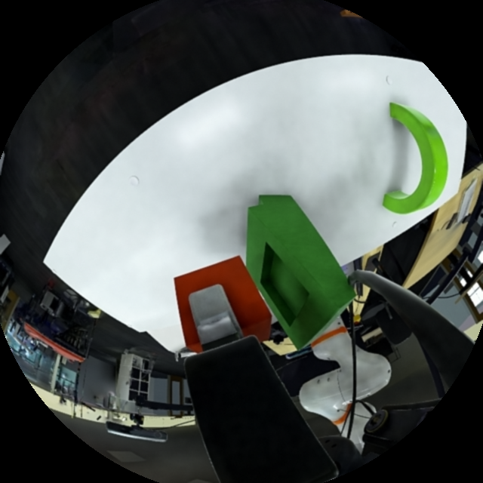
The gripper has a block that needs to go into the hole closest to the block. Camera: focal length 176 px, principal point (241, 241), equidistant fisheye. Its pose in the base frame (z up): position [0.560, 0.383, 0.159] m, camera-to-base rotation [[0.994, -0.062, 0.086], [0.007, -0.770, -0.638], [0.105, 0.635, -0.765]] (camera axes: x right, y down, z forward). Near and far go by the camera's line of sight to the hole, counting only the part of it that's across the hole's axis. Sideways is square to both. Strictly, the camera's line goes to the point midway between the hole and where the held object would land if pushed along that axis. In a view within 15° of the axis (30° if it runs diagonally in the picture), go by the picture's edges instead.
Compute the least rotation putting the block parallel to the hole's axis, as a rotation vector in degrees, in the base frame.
[-2, 4, -7]
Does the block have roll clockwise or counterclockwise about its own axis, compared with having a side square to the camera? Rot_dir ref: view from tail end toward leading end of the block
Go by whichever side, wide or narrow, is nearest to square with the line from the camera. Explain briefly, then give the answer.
Across its leading end, its midline runs from (243, 275) to (270, 329)
Square to the camera, that would run from (243, 269) to (268, 331)
So it's rolled about 27° counterclockwise
So: counterclockwise
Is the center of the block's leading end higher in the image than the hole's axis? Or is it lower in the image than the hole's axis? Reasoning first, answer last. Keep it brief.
Leading end at (255, 300), hole at (279, 287)
Gap along the axis ≈ 22.1 mm
Pushed straight in, it lands at (280, 289)
Its miss has a component of 3.0 px toward the bottom of the picture
Scale that way ≈ 1.25 px/mm
Offset = 3.0 / 1.25 = 2.4 mm
So: lower
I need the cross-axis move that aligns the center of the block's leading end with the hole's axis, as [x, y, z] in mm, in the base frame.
[-0.7, 0.7, -2.2]
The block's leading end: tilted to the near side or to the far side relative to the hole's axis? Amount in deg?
8° to the near side
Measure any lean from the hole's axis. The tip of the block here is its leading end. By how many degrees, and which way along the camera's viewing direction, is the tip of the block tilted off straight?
8° toward the camera
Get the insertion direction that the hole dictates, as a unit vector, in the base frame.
[0.95, 0.00, -0.31]
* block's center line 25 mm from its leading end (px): (224, 312)
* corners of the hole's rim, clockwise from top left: (265, 241), (309, 293), (289, 327), (260, 282)
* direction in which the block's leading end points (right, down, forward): [0.93, -0.31, 0.20]
